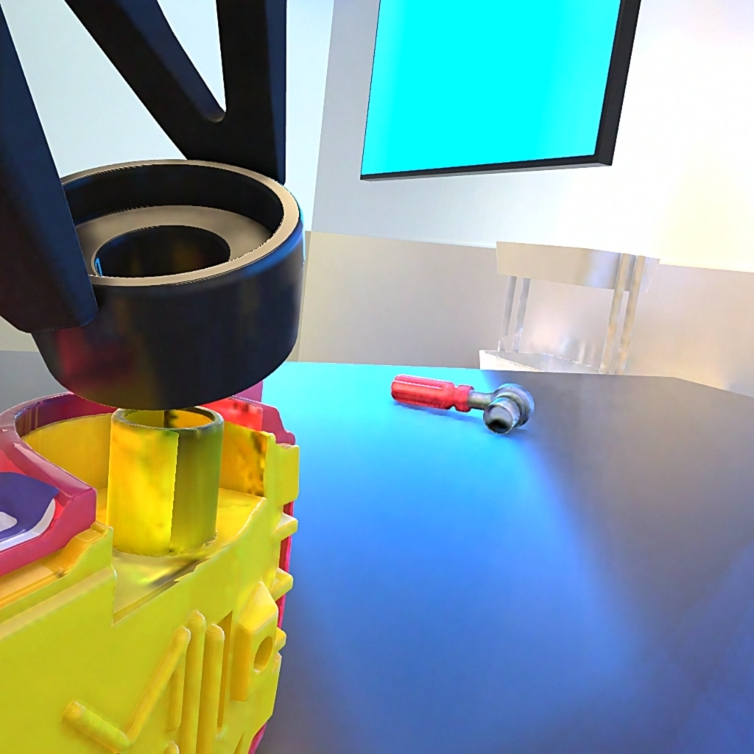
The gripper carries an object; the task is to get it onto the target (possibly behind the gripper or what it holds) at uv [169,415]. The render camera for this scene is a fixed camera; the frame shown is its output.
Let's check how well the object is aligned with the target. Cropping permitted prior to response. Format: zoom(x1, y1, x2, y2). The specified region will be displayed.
zoom(0, 70, 370, 440)
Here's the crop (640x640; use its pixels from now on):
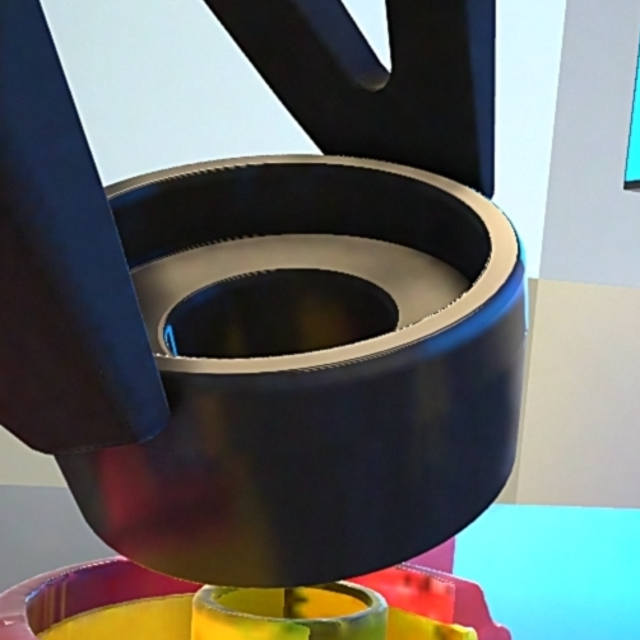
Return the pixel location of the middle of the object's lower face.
(304, 451)
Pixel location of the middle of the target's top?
(293, 597)
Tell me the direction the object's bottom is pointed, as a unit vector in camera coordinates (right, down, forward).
[-0.05, 0.78, 0.62]
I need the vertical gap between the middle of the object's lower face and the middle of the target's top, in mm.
16.0
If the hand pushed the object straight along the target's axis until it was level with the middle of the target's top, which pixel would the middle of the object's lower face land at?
(294, 599)
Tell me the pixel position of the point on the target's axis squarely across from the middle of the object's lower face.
(302, 450)
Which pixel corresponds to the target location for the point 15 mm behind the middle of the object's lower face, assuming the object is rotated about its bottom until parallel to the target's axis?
(314, 306)
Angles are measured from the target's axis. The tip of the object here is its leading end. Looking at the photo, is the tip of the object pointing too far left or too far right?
It's pointing too far right.
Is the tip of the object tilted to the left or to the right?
The tip is tilted to the right.
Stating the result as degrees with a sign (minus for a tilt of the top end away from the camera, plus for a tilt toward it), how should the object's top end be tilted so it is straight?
-26°
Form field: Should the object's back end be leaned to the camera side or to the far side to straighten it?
The back end should be leaned 26° to the far side.
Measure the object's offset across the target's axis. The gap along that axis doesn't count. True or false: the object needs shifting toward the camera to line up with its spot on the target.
False
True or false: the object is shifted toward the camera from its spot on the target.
True
